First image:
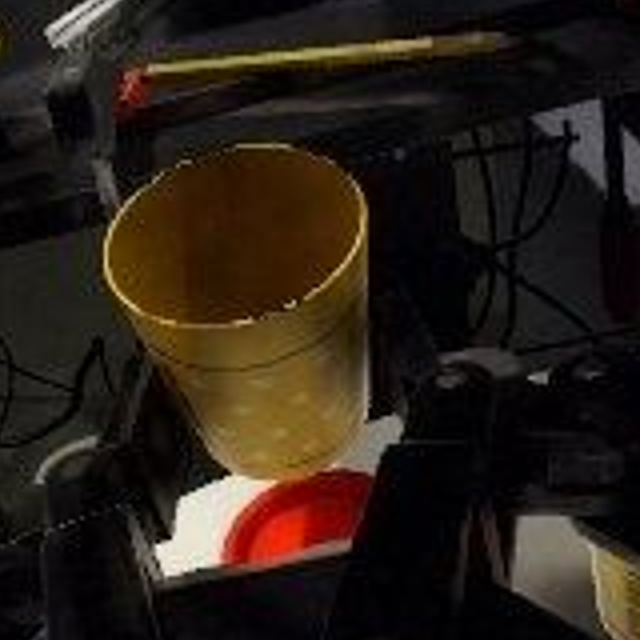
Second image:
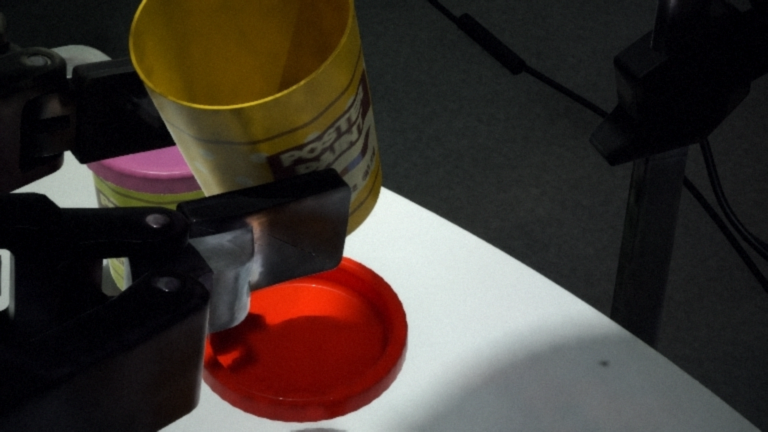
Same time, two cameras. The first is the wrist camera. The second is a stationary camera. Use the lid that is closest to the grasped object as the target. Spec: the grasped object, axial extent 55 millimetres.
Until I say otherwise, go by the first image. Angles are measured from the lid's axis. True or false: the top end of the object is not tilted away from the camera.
True

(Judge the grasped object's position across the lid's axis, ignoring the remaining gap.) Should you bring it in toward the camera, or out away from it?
In toward the camera

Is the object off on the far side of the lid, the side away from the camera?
Yes

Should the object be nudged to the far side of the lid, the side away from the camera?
No
